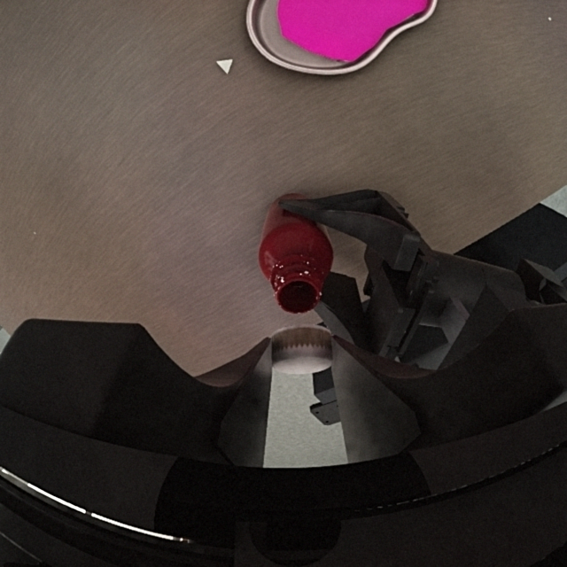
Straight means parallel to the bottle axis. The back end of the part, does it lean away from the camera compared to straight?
Yes

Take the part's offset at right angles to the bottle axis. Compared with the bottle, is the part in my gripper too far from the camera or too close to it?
It's too far from the camera.

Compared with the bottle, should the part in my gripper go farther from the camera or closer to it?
It should go closer to the camera.
